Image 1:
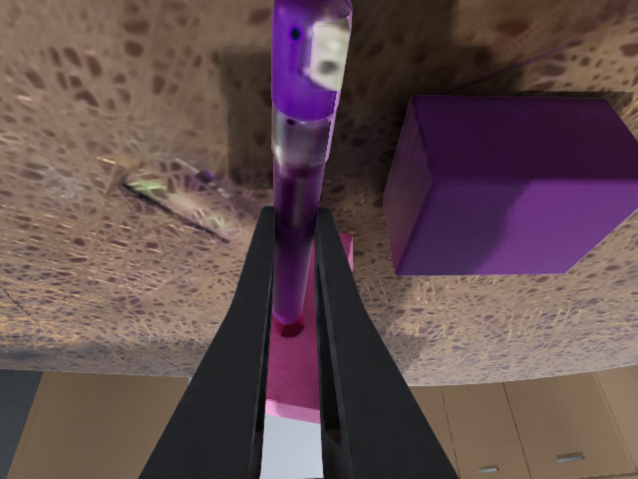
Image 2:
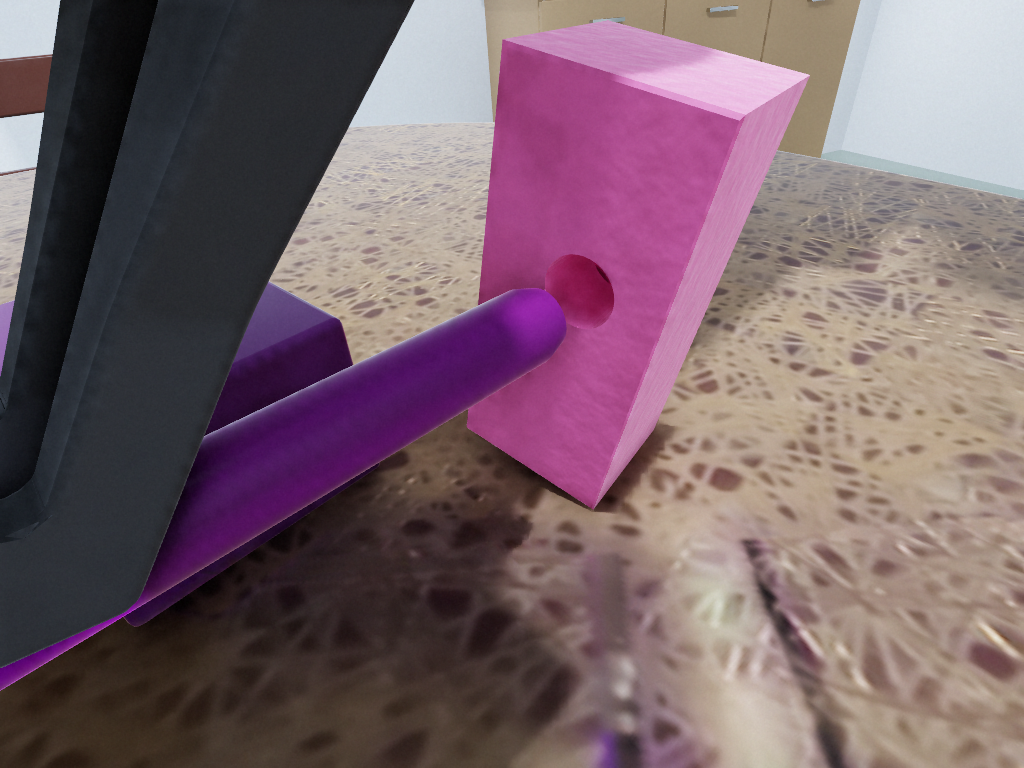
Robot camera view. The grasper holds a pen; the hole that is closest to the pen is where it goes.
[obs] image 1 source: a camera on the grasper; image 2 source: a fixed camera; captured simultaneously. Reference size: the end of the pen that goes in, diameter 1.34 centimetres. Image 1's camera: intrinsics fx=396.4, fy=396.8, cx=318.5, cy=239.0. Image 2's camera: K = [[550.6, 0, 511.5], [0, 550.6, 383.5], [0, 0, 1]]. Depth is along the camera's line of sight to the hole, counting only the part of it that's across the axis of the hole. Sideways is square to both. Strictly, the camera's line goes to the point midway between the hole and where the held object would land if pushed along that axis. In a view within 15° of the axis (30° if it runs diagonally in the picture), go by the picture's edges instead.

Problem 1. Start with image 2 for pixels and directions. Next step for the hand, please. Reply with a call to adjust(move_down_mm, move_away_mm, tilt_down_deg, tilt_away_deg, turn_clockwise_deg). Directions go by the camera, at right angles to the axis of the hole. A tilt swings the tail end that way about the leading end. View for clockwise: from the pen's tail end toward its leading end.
adjust(0.3, -0.2, 8, -7, 0)

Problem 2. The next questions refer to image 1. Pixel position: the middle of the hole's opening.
(289, 322)

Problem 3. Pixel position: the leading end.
(286, 312)

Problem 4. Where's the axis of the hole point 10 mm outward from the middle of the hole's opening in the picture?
(286, 313)

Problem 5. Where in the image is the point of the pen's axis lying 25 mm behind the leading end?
(289, 287)

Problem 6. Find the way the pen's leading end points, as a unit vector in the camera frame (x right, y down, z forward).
[-0.10, 0.56, 0.82]

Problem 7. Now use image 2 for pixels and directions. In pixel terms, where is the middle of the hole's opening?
(578, 293)

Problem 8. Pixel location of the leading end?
(542, 318)

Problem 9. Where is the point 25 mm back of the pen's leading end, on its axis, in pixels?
(425, 381)

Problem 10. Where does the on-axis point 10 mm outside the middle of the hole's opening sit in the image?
(548, 316)

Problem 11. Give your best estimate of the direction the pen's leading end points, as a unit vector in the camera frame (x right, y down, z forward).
[0.72, -0.43, 0.54]

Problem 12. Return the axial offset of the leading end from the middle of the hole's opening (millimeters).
11.4

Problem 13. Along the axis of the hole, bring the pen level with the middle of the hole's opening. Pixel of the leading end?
(576, 291)

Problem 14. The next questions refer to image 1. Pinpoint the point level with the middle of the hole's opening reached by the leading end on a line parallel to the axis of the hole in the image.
(290, 322)
